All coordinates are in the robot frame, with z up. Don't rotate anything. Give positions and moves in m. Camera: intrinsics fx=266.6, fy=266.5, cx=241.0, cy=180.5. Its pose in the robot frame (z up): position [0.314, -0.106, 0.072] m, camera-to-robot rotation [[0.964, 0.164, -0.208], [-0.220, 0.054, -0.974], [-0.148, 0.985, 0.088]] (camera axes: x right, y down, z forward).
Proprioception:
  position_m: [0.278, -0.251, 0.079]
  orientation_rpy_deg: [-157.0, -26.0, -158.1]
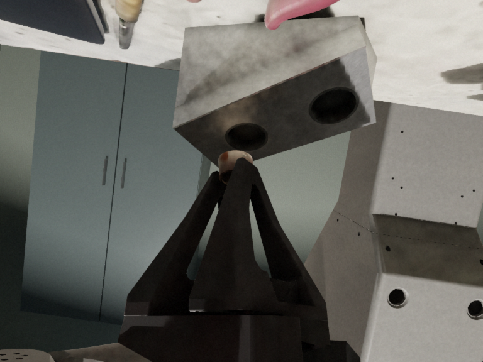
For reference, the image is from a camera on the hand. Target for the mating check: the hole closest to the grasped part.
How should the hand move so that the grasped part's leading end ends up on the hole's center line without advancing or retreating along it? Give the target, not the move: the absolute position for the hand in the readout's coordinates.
[0.284, -0.256, 0.080]
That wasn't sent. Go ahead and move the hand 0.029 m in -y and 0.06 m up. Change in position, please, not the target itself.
[0.000, -0.029, 0.060]
